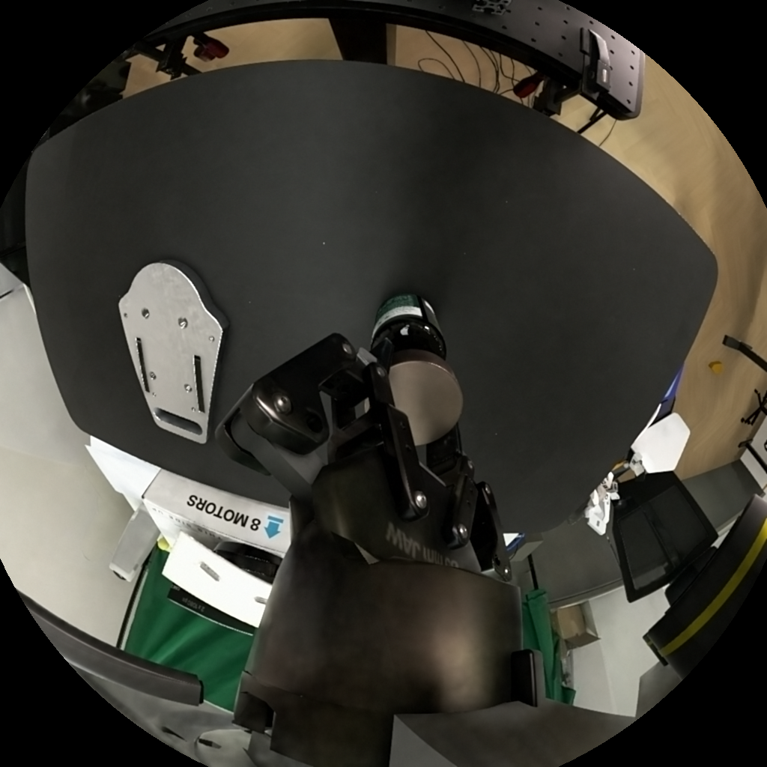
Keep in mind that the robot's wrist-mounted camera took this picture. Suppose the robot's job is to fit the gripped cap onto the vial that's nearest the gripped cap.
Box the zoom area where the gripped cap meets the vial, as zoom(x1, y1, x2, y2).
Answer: zoom(310, 260, 520, 470)
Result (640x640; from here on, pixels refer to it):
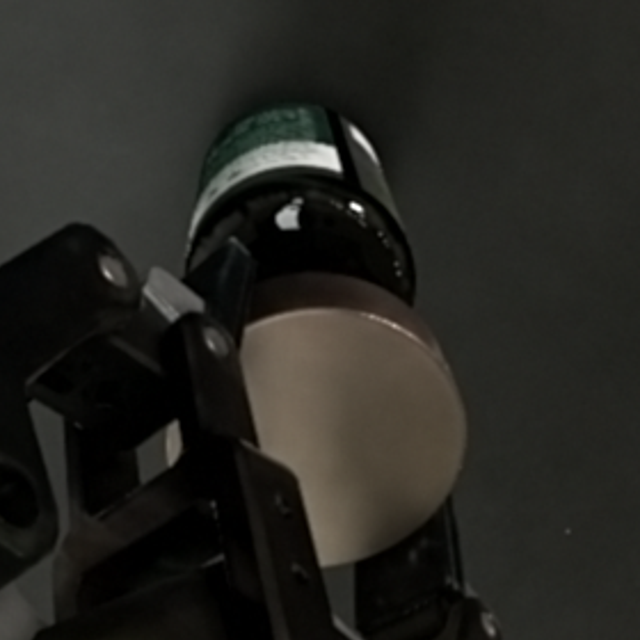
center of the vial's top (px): (305, 339)
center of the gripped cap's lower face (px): (310, 402)
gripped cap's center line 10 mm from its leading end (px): (314, 427)
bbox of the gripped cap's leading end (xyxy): [172, 271, 446, 514]
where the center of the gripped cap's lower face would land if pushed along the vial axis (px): (301, 299)
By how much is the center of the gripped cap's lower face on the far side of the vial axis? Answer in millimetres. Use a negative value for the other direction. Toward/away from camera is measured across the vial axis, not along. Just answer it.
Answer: -11
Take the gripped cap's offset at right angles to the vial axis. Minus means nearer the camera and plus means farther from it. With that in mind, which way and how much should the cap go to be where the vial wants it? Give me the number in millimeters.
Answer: +11 mm
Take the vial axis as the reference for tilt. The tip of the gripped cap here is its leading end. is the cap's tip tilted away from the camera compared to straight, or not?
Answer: yes
